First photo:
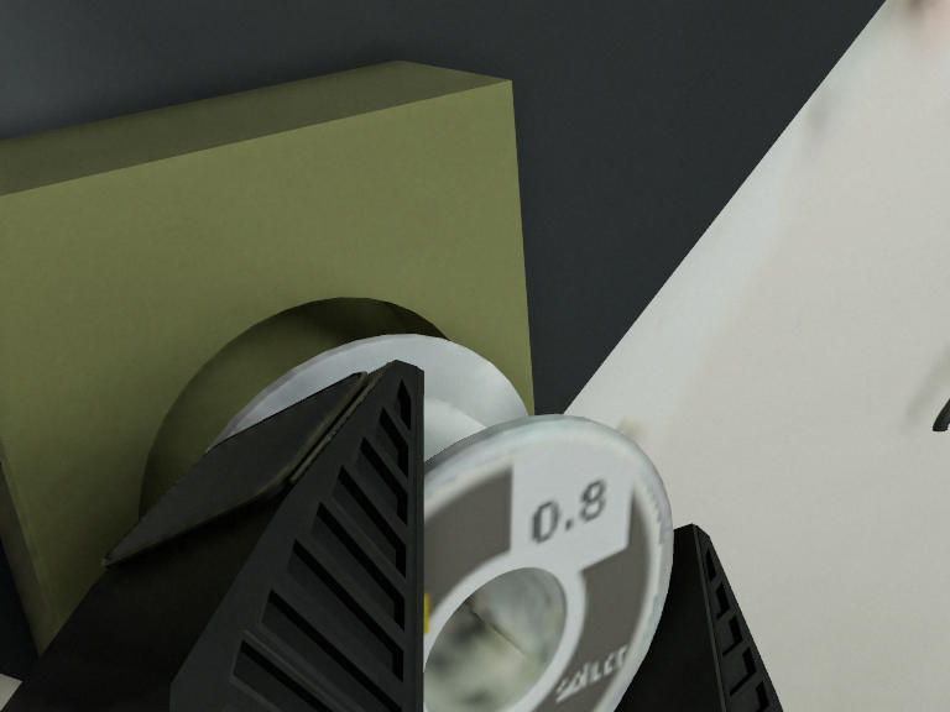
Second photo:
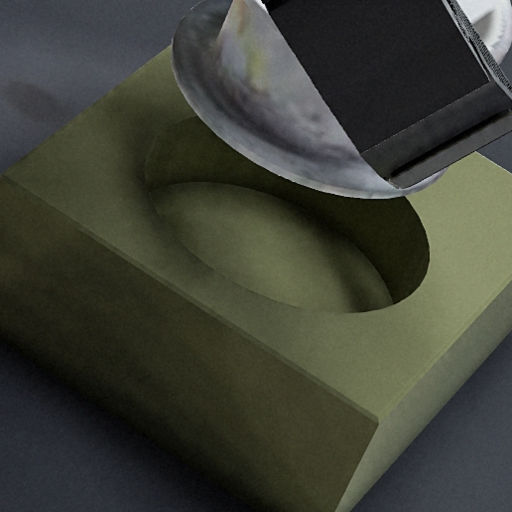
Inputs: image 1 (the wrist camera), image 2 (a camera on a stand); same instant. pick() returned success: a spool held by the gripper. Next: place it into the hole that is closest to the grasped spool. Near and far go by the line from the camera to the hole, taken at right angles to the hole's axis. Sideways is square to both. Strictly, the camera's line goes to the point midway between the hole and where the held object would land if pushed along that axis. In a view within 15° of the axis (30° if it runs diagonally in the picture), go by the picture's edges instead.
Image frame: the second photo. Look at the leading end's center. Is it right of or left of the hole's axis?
left
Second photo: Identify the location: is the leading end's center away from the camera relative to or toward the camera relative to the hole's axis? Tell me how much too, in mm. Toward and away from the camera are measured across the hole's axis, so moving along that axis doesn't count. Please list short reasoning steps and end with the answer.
The second photo: leading end at [312, 98], hole at [288, 209]
The first photo: leading end at [362, 531], hole at [325, 475]
Let g be the gap along the axis, d the offset away from the second photo's camera, and s the offset to the right in the second photo
s ≈ -4.5 mm
In the second photo it looks 20.9 mm out along the axis: 0.82 g + 0.57 d = 20.9
In the first photo it looks 8.6 mm out along the axis: 0.61 g - 0.75 d + 0.27 s = 8.6
Solving: g = 22.1 mm, d = 4.9 mm
=> away, 4.9 mm
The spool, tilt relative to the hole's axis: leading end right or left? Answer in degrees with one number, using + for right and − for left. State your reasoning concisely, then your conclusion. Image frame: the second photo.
Leading end at [312, 98]
10 mm back along its center line: [330, 59]
If it were straight, that would be at [330, 57]
The difference has a component of 1.1 px right
At about 5.36 px/mm, that's 1.1 / 5.36 = 0.2 mm
Its tail end leans asin(0.2 / 10) = 1° that way, so its leading end points left
=> -1
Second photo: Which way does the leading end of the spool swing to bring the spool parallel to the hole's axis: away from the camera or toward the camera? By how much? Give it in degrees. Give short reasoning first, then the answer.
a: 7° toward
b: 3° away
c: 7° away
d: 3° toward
Leading end at [312, 98]
10 mm back along its center line: [330, 59]
If it were straight, that would be at [330, 57]
The difference has a component of 1.5 px toward the camera
At about 2.85 px/mm, that's 1.5 / 2.85 = 0.5 mm
Its tail end leans asin(0.5 / 10) = 3° that way, so its leading end points away from the camera
=> d
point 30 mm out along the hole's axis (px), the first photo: [431, 562]
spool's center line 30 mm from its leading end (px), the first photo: [500, 649]
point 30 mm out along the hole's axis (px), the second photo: [342, 88]
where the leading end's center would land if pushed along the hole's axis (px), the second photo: [272, 186]
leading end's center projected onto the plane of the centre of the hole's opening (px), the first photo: [289, 468]
